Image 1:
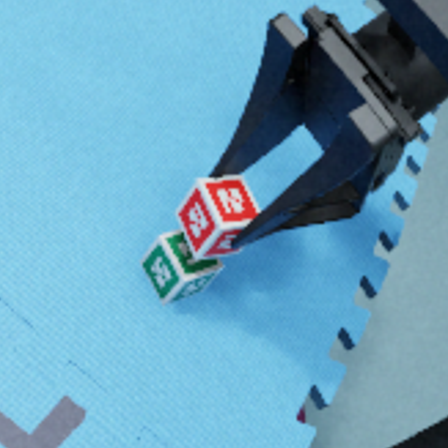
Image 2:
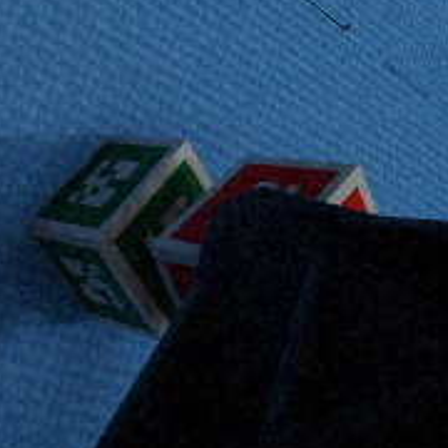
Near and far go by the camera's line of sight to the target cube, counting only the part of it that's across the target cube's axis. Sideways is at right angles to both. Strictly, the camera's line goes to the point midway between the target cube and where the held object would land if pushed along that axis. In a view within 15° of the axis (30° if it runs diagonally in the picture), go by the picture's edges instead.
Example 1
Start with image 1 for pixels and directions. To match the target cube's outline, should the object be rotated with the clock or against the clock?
against

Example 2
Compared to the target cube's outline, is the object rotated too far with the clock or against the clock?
with

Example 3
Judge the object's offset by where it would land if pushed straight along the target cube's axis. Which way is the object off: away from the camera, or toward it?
away

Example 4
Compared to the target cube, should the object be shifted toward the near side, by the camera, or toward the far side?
Toward the near side, 2.3 mm.
